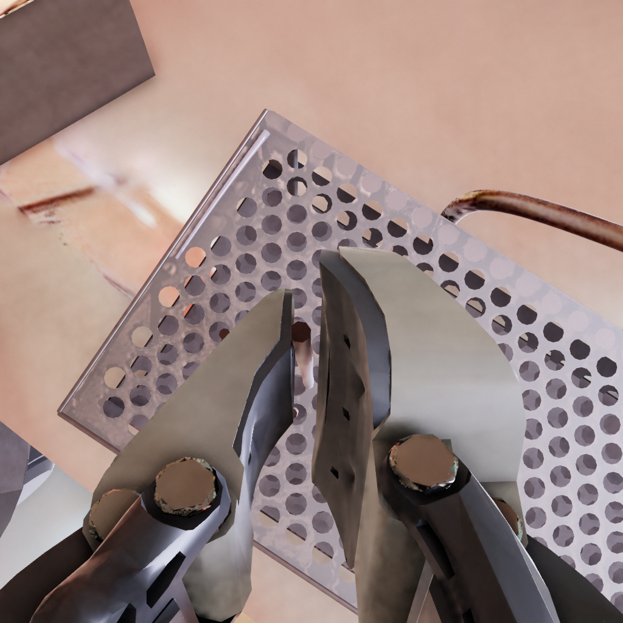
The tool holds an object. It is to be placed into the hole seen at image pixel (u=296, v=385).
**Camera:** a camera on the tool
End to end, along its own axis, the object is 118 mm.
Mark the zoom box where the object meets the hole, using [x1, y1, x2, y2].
[260, 330, 360, 430]
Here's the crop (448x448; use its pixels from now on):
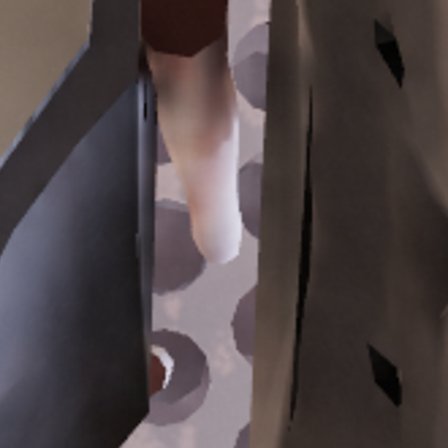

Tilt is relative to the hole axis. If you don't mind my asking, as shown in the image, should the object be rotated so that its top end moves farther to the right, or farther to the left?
Its top end should move 2° farther to the right.

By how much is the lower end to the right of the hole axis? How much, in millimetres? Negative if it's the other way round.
4.3

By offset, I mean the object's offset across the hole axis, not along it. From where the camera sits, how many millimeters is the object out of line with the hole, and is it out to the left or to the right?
4.3 mm, to the right

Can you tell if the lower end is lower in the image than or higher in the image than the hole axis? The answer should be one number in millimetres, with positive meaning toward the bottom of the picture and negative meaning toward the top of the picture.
-0.2

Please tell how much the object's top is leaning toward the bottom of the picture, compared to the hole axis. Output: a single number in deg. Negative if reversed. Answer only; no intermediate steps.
-4
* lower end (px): [219, 243]
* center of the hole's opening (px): [163, 247]
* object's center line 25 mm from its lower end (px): [214, 216]
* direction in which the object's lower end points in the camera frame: [0.01, 0.18, 0.98]
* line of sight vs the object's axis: 4°
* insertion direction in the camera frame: [-0.02, 0.11, 0.99]

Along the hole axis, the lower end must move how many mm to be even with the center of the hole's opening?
Unclear when looking along the axis: probably 10 to 36 mm. A look from the side would help.
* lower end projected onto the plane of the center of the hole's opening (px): [214, 244]
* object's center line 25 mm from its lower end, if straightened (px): [225, 240]
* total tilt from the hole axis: 4°
